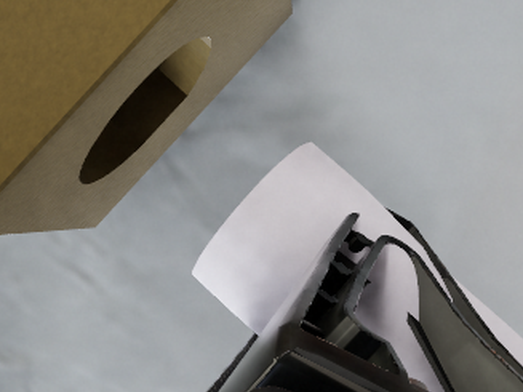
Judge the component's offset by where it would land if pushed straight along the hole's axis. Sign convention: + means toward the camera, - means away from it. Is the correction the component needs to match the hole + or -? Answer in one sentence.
The correction is +.
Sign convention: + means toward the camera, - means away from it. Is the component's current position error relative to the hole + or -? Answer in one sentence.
The error is -.
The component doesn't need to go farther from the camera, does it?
No, it doesn't.
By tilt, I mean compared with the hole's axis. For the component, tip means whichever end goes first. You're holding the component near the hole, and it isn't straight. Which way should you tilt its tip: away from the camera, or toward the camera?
toward
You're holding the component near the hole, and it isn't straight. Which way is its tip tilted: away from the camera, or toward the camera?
away
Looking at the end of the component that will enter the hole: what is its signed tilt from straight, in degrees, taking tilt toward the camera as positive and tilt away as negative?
-5°
